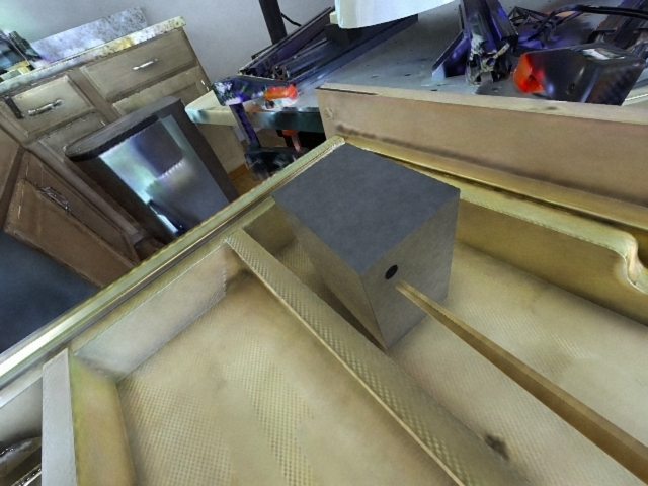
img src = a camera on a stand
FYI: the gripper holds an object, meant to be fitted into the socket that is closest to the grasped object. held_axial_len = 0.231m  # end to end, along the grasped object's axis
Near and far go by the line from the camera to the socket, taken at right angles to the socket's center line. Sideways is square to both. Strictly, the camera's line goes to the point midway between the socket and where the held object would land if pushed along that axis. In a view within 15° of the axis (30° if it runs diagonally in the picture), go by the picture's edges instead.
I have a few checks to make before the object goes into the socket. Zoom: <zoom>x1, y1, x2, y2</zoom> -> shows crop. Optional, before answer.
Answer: <zoom>350, 220, 500, 370</zoom>
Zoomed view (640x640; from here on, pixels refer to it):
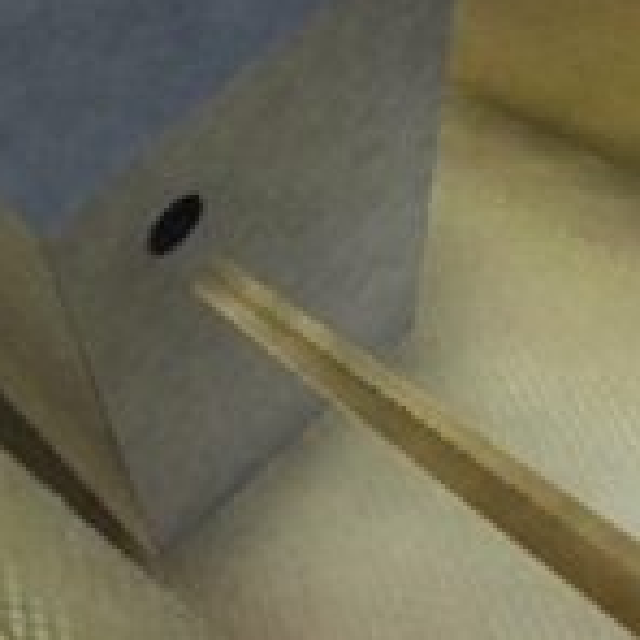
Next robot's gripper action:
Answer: Swing the object's tail end 3 degrees down in the image and 2 degrees towards the camera, pivoting on its leading end. Shift the object 1.3 mm up in the image and 0.9 mm away from the camera. Then slide it straight in.
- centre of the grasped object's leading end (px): (205, 272)
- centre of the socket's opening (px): (175, 224)
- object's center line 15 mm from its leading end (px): (403, 417)
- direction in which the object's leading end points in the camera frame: [-0.61, -0.48, 0.62]
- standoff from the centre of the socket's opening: 4.3 mm
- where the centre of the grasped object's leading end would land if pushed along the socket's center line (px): (159, 235)
